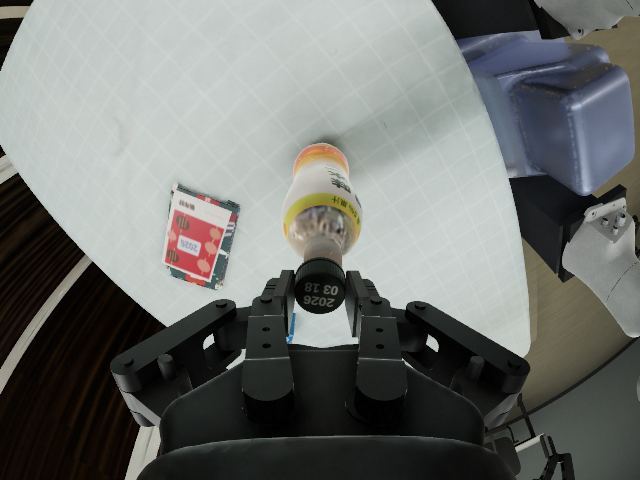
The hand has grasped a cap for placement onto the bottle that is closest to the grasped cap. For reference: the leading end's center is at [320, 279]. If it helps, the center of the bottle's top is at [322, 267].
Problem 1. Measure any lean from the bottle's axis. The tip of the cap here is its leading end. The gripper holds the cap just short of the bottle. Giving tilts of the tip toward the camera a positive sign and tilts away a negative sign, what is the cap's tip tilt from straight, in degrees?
-9°
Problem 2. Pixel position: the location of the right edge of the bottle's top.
[342, 266]
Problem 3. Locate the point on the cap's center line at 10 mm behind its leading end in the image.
[320, 288]
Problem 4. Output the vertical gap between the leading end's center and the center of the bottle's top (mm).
11.7
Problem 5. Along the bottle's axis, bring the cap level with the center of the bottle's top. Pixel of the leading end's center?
[319, 267]
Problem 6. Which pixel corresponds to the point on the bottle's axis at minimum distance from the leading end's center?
[323, 279]
